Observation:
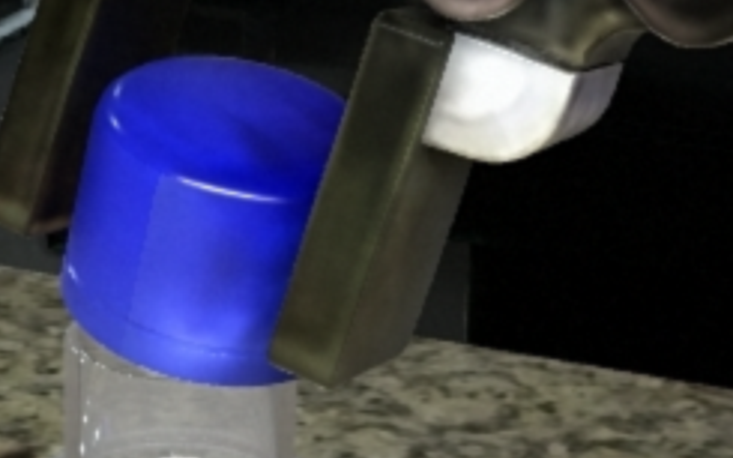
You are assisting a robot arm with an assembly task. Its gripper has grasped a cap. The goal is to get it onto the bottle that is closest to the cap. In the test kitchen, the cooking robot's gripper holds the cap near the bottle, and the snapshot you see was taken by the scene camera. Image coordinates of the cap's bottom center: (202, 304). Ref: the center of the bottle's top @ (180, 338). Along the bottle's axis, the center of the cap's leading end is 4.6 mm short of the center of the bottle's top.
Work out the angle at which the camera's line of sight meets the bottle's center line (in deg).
67

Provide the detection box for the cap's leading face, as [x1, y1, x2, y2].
[59, 227, 343, 389]

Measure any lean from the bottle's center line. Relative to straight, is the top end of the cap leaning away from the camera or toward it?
It leans 10 degrees toward the camera.

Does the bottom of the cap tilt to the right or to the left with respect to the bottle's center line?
left

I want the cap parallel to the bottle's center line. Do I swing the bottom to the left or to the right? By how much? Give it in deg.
9° right

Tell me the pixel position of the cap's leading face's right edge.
(344, 327)

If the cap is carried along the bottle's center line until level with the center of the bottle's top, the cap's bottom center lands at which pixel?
(201, 343)
